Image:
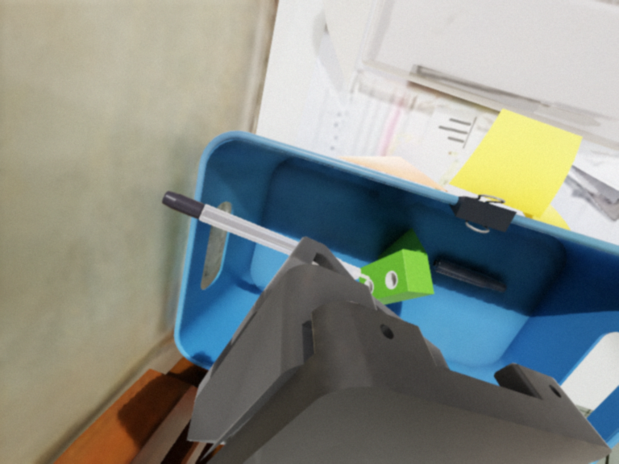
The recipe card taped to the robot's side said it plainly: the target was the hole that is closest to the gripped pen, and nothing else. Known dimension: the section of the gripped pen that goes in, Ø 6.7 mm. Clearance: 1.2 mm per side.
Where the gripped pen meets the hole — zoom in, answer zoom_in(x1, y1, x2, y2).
zoom_in(330, 230, 430, 330)
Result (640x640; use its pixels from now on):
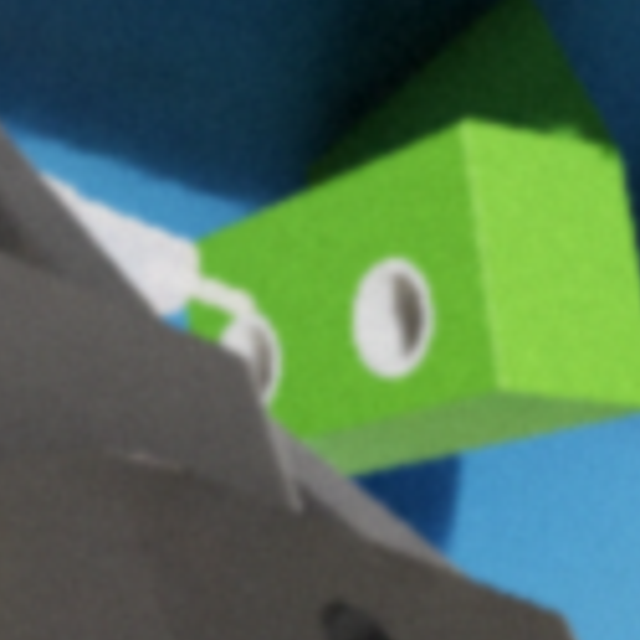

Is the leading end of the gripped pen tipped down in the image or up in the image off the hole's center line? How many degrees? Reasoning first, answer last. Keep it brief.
Leading end at (251, 308)
10 mm back along its center line: (165, 273)
If it were straight, that would be at (160, 296)
The difference has a component of 23.5 px up in the image
At about 11.24 px/mm, that's 23.5 / 11.24 = 2.1 mm
Its tail end leans asin(2.1 / 10) = 12° that way, so its leading end points down in the image
Final answer: down, 12 deg

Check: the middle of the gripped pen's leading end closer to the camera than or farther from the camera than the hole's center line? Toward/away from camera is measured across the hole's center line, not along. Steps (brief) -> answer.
Leading end at (251, 308), hole at (391, 317)
Gap along the axis ≈ 18.2 mm
Pushed straight in, it lands at (407, 328)
Its miss has a component of 16.5 px closer to the camera
Scale that way ≈ 7.03 px/mm
Offset = 16.5 / 7.03 = 2.3 mm
Final answer: closer

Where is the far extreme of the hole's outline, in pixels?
(360, 314)

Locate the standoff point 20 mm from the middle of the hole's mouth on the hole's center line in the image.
(221, 295)

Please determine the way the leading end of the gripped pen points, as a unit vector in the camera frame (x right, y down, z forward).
[0.86, 0.37, 0.35]

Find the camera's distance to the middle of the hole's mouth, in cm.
17.7 cm

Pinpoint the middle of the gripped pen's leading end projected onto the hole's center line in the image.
(237, 298)
